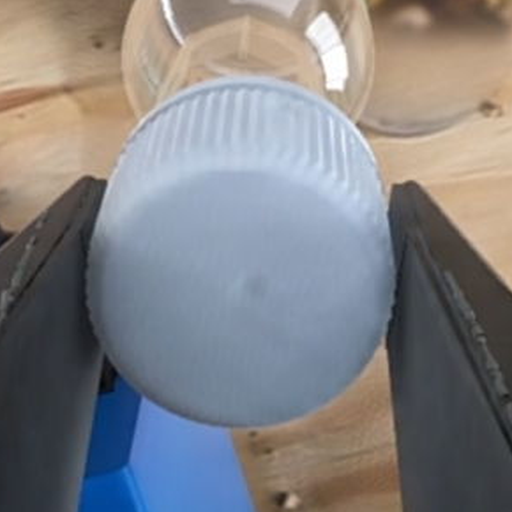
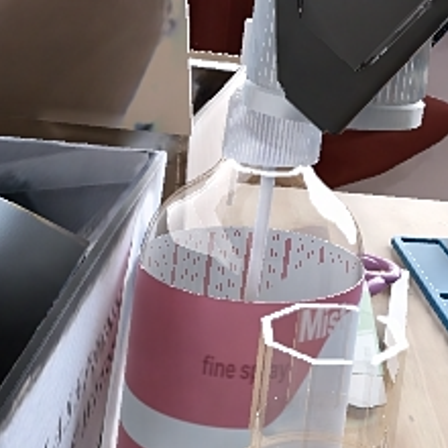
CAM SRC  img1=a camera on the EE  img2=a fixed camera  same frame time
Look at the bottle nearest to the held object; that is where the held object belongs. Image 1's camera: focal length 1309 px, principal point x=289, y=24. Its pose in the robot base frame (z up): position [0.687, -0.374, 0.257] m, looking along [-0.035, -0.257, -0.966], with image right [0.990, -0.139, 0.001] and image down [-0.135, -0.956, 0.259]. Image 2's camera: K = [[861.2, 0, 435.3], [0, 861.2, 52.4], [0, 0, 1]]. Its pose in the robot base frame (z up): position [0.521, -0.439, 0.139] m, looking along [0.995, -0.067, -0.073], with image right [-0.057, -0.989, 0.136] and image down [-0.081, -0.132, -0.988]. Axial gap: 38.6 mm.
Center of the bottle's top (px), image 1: x=237, y=138
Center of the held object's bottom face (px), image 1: x=246, y=205
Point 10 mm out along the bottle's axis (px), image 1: x=234, y=162
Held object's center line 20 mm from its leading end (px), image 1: x=240, y=282
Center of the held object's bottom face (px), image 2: x=332, y=111
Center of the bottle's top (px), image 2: x=333, y=331
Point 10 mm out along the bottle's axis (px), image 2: x=340, y=277
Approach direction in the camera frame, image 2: [-0.14, 0.99, 0.07]
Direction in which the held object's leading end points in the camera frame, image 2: [-0.14, 0.99, 0.07]
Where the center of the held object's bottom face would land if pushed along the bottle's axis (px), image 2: x=305, y=321
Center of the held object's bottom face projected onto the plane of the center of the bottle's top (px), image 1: x=254, y=100
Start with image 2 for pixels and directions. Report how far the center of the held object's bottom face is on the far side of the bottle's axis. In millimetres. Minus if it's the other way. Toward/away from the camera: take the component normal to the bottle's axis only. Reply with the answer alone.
3.5
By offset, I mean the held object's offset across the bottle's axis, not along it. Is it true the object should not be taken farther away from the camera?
Yes
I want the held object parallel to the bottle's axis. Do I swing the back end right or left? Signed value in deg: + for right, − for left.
0
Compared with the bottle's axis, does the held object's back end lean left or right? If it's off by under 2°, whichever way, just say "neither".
neither
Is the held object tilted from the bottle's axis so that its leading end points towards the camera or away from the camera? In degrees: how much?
0°
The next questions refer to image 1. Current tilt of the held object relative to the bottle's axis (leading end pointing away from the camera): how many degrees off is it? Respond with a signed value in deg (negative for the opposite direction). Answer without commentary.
0
